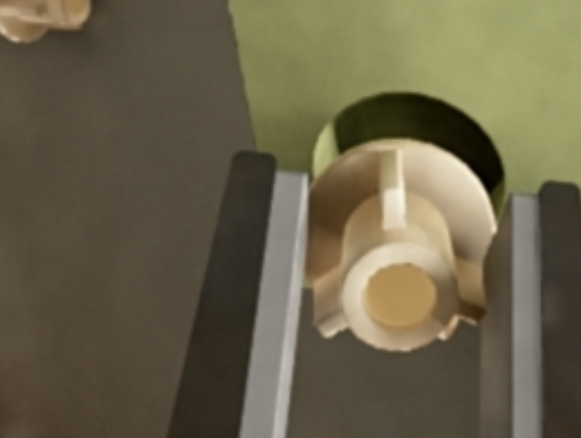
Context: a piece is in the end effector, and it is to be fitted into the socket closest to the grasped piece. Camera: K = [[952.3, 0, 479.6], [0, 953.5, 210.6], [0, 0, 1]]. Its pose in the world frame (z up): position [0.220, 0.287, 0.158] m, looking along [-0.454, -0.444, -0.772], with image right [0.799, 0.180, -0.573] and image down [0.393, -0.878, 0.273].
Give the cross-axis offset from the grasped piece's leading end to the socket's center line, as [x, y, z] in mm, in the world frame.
[0.0, 2.3, 0.3]
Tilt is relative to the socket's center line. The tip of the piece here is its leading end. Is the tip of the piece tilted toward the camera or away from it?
away
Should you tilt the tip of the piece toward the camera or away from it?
toward
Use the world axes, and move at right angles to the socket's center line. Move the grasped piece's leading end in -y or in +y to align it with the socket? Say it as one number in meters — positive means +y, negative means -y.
+0.002
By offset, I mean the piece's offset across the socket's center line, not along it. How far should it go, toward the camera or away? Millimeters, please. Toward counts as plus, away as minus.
+2 mm
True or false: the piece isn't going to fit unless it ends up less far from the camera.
True
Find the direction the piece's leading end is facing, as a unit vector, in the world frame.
[-0.64, -0.13, -0.76]
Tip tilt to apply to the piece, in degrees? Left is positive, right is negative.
-7.4°
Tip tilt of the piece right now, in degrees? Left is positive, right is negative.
+7.4°
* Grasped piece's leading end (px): [396, 232]
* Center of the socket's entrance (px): [409, 180]
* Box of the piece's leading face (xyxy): [298, 139, 492, 320]
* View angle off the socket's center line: 32.4 degrees
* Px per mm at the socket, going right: 7.8
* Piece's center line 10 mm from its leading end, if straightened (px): [380, 281]
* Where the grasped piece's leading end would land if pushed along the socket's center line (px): [408, 195]
